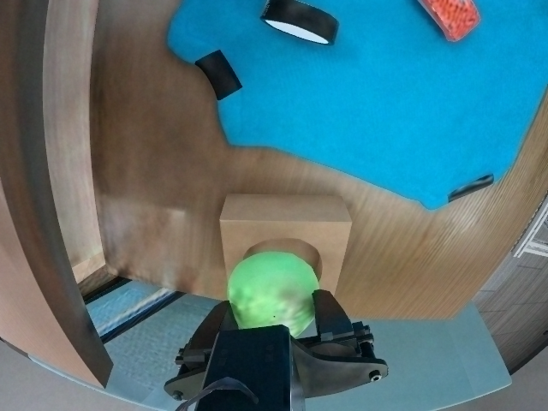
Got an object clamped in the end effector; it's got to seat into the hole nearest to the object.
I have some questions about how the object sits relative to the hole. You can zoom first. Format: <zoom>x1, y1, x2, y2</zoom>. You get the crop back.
<zoom>160, 160, 370, 370</zoom>
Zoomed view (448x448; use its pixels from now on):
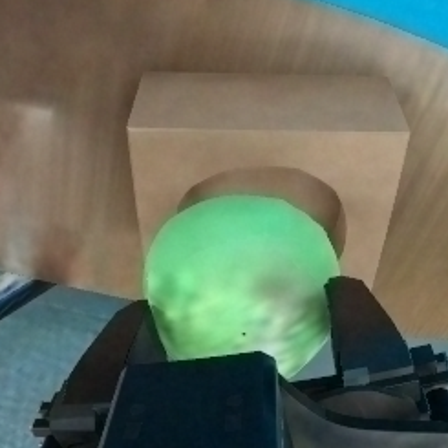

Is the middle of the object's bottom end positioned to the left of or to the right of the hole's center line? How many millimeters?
6.1 mm left

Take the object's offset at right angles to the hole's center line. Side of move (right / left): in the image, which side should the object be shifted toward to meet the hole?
Right

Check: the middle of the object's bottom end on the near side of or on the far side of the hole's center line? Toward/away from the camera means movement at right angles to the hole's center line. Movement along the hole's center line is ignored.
near side

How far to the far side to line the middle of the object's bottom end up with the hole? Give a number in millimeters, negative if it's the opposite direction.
5.7

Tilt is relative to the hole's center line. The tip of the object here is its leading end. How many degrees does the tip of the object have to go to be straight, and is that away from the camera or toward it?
23°, toward the camera

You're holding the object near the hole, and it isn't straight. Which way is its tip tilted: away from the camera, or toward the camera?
away

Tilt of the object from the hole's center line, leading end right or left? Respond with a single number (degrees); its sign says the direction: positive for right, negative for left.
1

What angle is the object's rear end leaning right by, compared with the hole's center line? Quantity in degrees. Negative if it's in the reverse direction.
-1

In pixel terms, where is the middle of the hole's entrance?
(261, 236)

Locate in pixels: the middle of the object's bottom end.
(244, 288)

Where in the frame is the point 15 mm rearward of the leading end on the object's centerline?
(242, 312)

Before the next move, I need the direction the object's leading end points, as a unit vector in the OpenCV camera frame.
[0.03, -0.15, 0.99]

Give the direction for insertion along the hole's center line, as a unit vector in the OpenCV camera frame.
[0.00, -0.53, 0.85]

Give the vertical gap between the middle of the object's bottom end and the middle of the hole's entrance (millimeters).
28.8

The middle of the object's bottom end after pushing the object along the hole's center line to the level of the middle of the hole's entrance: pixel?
(244, 225)
